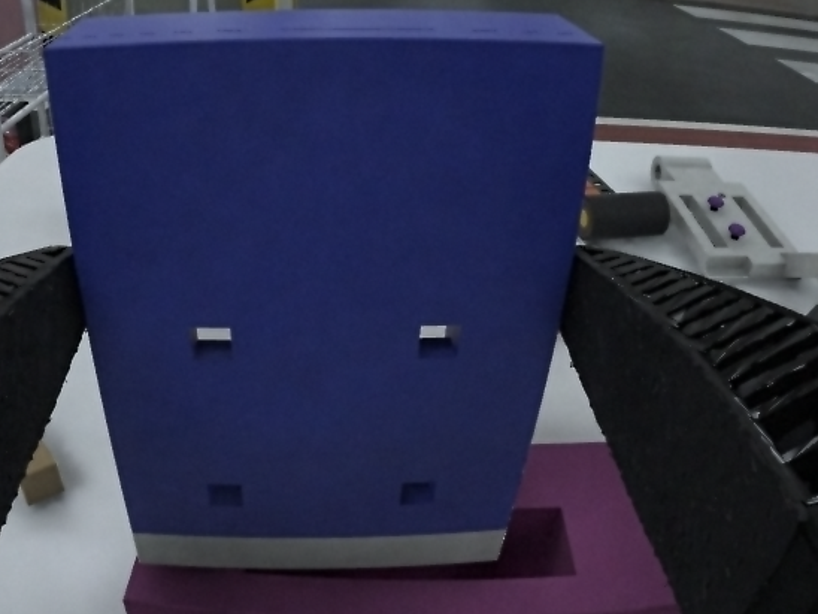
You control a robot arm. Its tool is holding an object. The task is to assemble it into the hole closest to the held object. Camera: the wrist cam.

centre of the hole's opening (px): (403,543)
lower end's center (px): (318,533)
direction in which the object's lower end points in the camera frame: [0.03, 0.90, 0.44]
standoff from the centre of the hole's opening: 4.2 mm
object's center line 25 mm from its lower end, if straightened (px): (320,454)
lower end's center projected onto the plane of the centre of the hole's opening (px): (318,544)
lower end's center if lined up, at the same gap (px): (405,531)

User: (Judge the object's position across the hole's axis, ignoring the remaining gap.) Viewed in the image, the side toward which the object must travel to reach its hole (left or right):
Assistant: Right

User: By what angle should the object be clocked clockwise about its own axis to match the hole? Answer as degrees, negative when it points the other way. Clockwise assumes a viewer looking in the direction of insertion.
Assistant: 4

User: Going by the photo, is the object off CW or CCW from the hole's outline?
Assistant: It's off 4° CCW.

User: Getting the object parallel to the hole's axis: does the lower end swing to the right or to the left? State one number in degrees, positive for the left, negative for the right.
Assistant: 0

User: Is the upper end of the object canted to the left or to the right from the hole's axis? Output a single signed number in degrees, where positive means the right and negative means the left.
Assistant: 0
